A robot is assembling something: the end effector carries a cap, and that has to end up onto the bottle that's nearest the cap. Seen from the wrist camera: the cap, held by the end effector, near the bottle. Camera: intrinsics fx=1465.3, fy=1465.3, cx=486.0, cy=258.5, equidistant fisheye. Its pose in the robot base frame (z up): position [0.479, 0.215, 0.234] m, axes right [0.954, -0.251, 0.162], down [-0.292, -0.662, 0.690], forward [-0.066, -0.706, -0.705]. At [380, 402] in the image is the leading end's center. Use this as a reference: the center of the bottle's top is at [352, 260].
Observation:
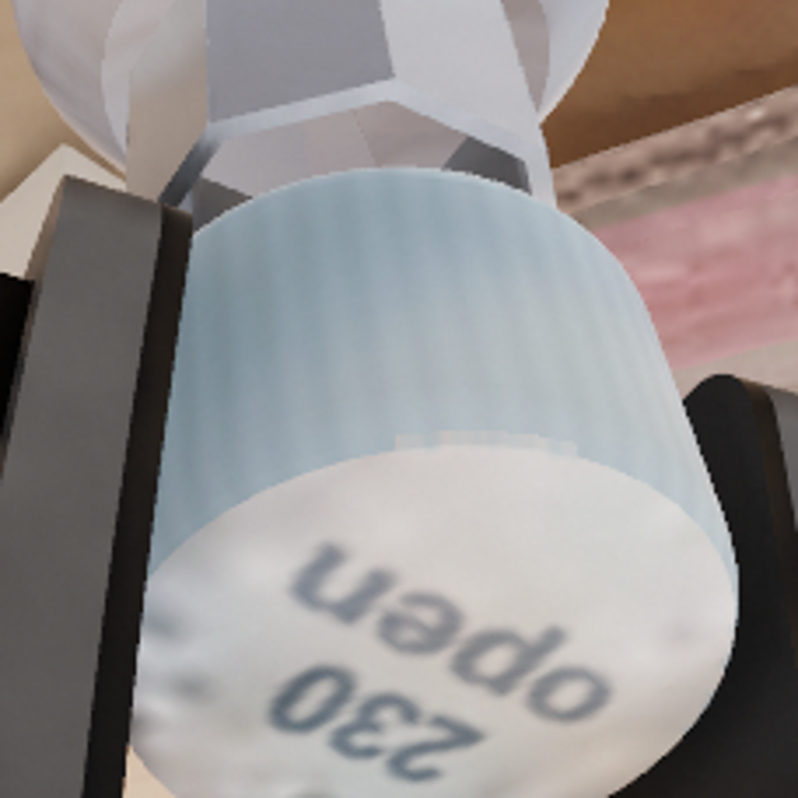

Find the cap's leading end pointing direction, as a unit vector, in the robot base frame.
[-0.05, -0.18, -0.98]

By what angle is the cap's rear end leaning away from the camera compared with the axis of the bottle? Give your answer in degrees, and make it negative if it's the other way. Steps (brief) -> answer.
If it were straight, the cap would be seen about 50° from end-on
It's seen about 39° from end-on
Its rear end leans 50 - 39 = 11° closer to the camera, so its leading end points farther from the camera
Answer: -11

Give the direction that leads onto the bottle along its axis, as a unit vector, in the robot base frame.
[0.00, 0.00, -1.00]

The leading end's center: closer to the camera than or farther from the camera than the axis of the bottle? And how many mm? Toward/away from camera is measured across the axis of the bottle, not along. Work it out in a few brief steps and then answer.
Leading end at [380, 402], bottle at [352, 260]
Gap along the axis ≈ 8.9 mm
Pushed straight on, it lands at [364, 299]
Its miss has a component of 39.6 px farther from the camera
Scale that way ≈ 11.08 px/mm
Offset = 39.6 / 11.08 = 3.6 mm
Answer: 3.6 mm farther

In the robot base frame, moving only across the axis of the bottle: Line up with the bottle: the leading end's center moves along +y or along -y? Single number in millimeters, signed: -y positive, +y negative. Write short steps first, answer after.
Move right ≈ -0.4 mm, along [0.98, -0.22, 0.00]
Move farther from the camera ≈ -3.6 mm, along [-0.22, -0.98, 0.00]
y: -0.4 × -0.22 + -3.6 × -0.98 = 3.6 mm
Answer: -3.6

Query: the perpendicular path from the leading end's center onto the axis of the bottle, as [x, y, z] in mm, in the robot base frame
[0.4, 3.6, 0.0]
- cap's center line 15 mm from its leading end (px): [411, 579]
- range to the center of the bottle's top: 9.2 cm
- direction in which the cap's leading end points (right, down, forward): [-0.16, -0.55, 0.82]
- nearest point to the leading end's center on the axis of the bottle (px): [367, 364]
